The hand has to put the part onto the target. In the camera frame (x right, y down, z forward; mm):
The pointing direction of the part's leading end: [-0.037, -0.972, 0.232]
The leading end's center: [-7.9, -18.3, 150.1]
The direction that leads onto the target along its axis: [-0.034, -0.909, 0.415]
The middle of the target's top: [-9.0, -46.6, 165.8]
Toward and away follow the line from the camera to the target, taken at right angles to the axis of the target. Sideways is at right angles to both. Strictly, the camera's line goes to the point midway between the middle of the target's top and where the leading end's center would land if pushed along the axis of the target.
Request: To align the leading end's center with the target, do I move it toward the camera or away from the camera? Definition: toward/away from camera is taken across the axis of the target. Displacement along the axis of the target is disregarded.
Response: away
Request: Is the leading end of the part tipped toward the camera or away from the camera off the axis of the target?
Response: toward
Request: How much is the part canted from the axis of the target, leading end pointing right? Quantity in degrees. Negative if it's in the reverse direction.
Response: -1
